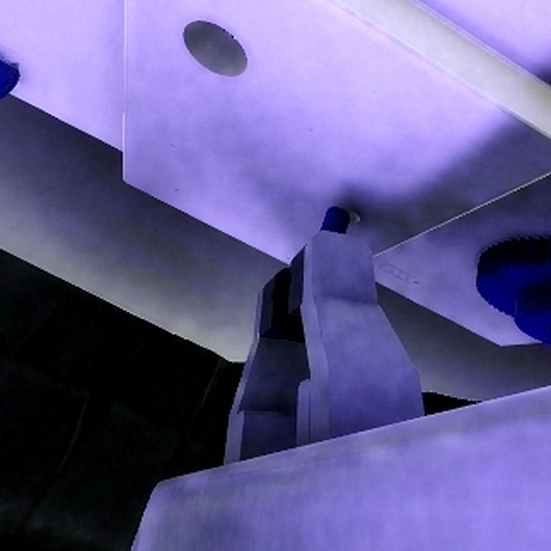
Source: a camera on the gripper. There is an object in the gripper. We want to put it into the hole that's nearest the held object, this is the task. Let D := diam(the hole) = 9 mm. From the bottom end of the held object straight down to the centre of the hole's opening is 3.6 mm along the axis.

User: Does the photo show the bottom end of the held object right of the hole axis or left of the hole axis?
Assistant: Left

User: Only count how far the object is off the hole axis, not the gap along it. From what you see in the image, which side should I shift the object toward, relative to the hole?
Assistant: The right

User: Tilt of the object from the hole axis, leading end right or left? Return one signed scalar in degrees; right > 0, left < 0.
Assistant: -2

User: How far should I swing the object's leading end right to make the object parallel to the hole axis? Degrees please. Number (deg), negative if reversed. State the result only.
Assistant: 2

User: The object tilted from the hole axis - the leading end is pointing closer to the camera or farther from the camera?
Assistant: Farther

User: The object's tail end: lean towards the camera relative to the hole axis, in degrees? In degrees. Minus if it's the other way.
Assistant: 11

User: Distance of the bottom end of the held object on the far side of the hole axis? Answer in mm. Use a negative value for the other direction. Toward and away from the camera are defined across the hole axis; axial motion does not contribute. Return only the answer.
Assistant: -5.6

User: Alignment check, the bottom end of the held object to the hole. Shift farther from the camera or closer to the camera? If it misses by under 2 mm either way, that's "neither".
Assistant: Farther
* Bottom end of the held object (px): (338, 214)
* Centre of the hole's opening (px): (347, 215)
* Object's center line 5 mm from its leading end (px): (334, 226)
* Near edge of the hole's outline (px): (349, 209)
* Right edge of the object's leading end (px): (350, 219)
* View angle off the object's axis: 53°
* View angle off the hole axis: 64°
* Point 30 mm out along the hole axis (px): (317, 299)
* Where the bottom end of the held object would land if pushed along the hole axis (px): (341, 205)
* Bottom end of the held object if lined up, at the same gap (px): (343, 224)
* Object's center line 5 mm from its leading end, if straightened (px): (333, 228)
